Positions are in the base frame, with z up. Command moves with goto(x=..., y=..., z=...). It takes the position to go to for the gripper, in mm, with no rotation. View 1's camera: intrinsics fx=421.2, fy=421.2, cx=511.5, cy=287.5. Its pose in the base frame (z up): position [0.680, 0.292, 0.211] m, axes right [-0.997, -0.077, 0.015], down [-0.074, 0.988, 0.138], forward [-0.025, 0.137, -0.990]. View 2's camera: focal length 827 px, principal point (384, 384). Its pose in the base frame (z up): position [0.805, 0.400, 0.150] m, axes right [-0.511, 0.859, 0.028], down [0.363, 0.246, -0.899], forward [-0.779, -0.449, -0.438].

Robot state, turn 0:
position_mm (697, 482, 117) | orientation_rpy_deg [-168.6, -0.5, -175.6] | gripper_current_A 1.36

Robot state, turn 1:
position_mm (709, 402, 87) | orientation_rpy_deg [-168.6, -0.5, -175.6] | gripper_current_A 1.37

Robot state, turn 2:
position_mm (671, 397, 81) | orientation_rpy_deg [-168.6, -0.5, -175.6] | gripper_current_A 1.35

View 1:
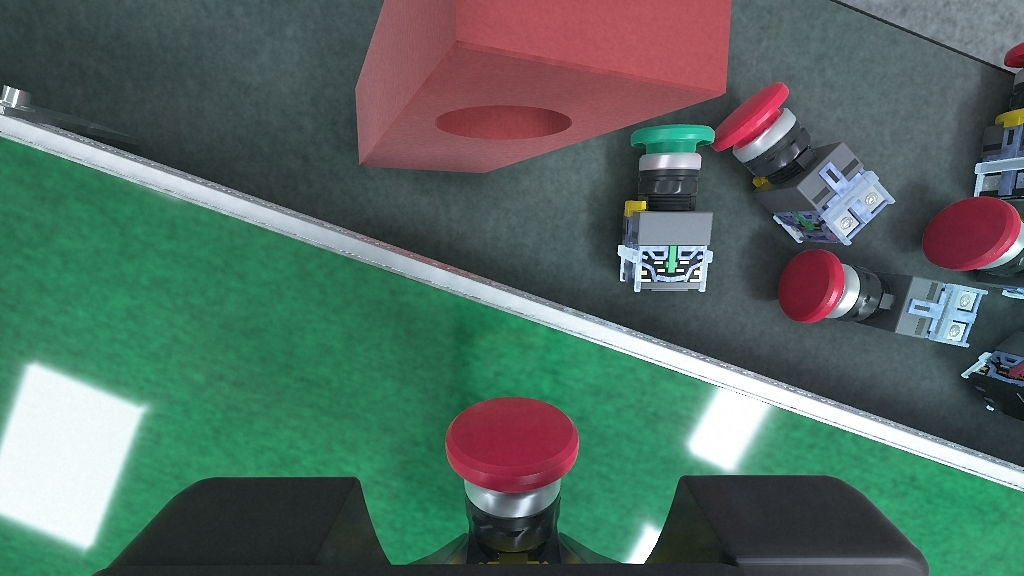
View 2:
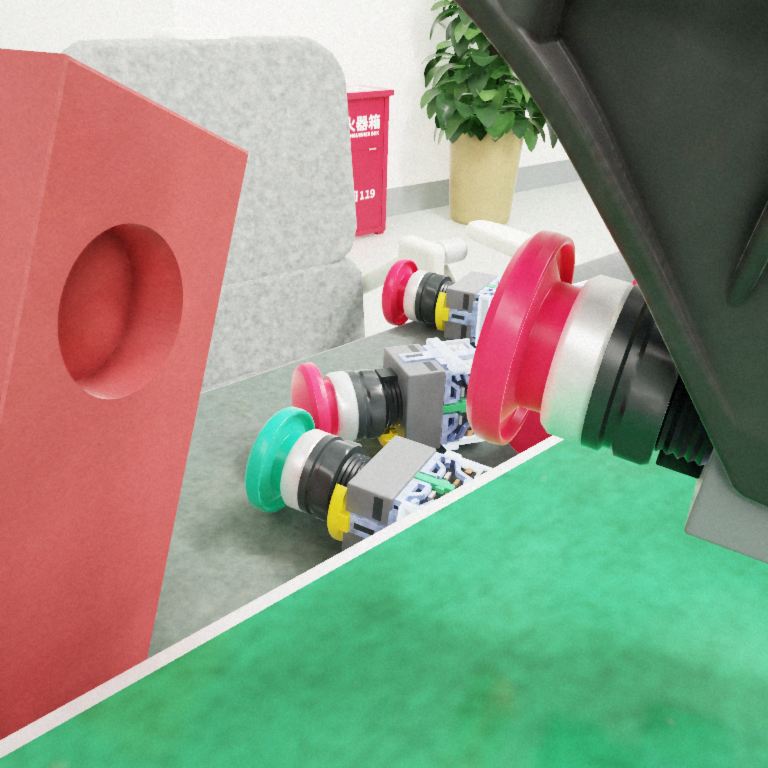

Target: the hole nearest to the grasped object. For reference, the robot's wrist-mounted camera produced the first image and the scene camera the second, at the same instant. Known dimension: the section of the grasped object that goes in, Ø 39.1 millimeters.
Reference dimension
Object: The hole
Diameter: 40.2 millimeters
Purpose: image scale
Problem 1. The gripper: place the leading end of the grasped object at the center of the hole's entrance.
goto(x=680, y=311, z=68)
